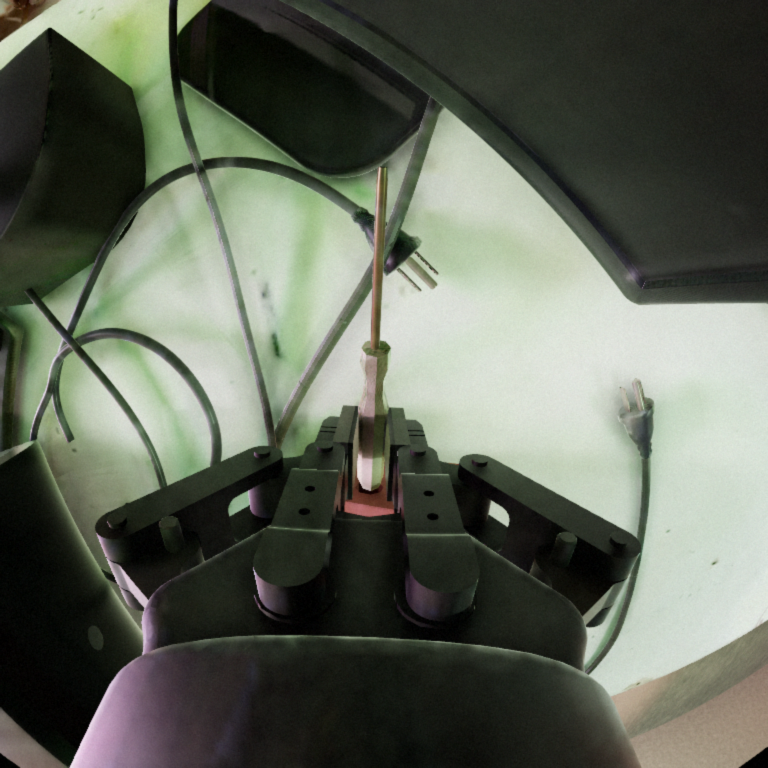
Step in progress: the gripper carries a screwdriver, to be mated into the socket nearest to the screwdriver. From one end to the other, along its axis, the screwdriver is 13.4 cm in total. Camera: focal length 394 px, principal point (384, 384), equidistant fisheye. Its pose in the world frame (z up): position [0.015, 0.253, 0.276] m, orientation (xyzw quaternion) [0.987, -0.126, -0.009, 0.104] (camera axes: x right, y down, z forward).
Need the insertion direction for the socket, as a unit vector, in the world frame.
[-0.28, -0.96, 0.00]

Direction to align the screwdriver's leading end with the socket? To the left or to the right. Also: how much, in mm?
0 mm
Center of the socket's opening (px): (369, 487)

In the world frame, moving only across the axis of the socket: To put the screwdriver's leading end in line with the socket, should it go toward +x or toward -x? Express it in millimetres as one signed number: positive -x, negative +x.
0

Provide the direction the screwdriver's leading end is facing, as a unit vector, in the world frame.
[-0.26, -0.84, -0.48]
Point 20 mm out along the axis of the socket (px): (370, 448)

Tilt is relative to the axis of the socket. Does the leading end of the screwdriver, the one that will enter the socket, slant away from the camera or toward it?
away

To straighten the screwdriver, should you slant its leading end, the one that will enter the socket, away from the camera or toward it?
toward

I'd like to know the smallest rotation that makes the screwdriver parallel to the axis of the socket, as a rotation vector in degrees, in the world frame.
[-28, 8, 1]

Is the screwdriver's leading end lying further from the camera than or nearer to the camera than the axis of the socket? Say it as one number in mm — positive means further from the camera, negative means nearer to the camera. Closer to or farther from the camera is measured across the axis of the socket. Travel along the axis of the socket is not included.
0

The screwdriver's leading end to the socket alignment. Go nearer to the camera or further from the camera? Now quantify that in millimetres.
0 mm
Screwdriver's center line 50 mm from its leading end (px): (372, 404)
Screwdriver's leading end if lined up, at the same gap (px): (369, 481)
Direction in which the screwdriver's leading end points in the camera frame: [-0.04, 0.76, 0.65]
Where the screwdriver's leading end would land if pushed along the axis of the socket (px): (370, 487)
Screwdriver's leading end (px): (370, 481)
